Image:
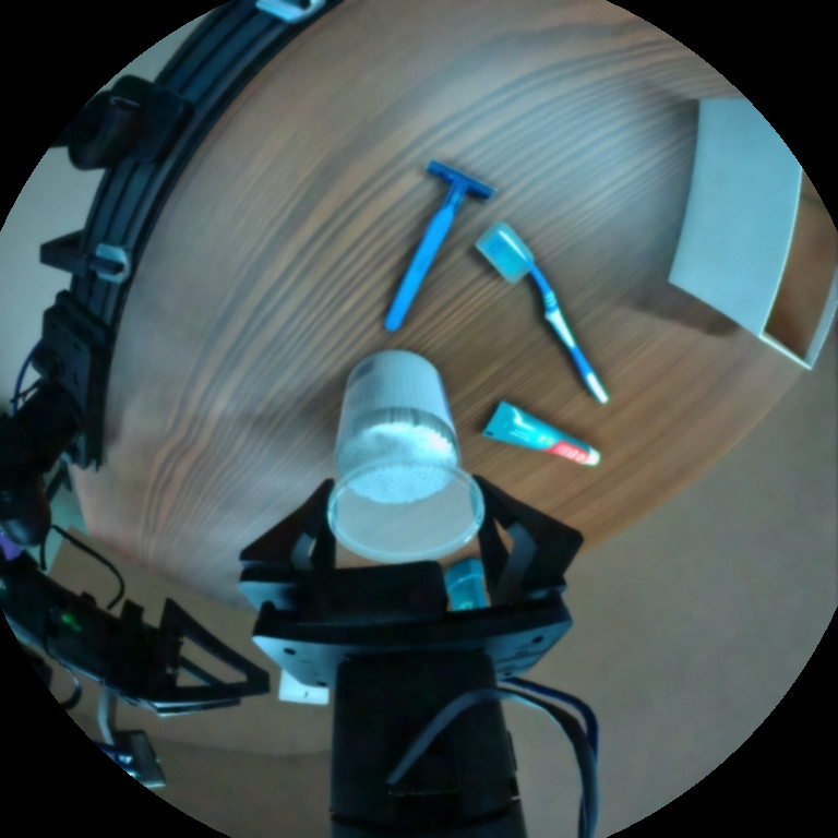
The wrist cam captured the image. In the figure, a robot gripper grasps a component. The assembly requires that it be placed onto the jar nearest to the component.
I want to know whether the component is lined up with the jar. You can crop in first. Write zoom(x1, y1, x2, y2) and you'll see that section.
zoom(310, 380, 550, 620)
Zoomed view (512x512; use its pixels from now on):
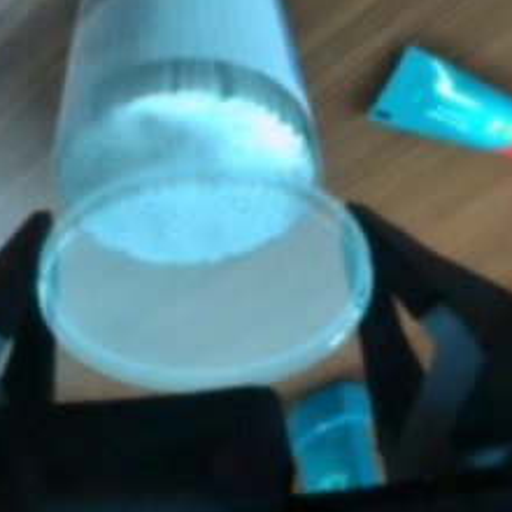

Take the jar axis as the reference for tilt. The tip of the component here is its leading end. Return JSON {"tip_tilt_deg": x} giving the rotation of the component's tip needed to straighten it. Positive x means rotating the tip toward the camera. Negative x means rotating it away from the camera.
{"tip_tilt_deg": 6}

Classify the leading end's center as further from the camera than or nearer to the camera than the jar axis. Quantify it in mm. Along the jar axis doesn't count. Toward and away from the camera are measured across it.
0 mm

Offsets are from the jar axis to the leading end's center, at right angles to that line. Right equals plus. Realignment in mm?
-3 mm

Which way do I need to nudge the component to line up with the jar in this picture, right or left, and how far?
Left, 3 mm
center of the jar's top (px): [187, 191]
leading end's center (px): [205, 287]
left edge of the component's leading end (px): [42, 292]
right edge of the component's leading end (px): [368, 275]
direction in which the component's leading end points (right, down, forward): [-0.07, -0.54, 0.84]
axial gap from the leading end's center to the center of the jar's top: 32 mm
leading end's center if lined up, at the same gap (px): [193, 288]
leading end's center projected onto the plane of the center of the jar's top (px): [198, 190]
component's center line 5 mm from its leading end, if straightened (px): [206, 305]
